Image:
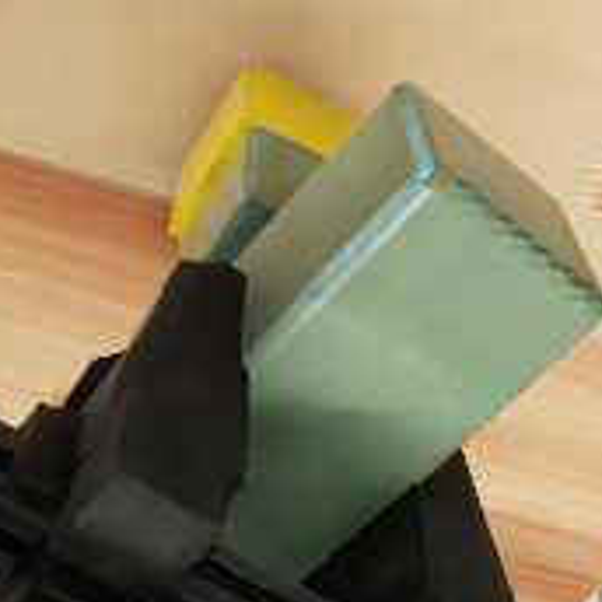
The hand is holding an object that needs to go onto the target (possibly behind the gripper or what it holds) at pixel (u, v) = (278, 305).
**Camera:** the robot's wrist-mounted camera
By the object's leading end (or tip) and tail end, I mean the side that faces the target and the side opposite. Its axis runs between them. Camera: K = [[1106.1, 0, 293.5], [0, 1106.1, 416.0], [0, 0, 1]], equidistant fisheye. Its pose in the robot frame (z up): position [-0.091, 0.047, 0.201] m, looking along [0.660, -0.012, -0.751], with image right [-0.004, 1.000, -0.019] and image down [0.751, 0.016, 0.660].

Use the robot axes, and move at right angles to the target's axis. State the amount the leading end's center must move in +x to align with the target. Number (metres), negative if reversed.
0.0043

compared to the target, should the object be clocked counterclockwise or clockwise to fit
counterclockwise

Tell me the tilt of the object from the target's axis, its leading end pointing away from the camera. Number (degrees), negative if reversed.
4

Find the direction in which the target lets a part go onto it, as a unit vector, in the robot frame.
[0.00, 0.00, -1.00]

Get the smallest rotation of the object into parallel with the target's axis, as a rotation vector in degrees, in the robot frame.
[3, 4, 0]

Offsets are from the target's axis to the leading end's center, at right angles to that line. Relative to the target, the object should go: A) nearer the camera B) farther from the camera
B

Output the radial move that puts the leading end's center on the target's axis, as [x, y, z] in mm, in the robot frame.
[4.3, -0.6, 0.0]

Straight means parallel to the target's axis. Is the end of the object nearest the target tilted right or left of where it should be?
left

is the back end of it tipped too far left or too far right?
right

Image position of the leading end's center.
[279, 352]

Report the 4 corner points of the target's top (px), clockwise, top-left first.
[231, 199], [404, 272], [319, 399], [159, 338]

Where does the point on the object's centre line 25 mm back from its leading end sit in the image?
[284, 463]

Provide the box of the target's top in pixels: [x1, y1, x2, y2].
[159, 199, 404, 399]

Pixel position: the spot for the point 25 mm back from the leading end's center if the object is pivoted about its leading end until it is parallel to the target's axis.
[273, 472]

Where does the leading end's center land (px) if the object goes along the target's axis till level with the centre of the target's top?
[282, 283]
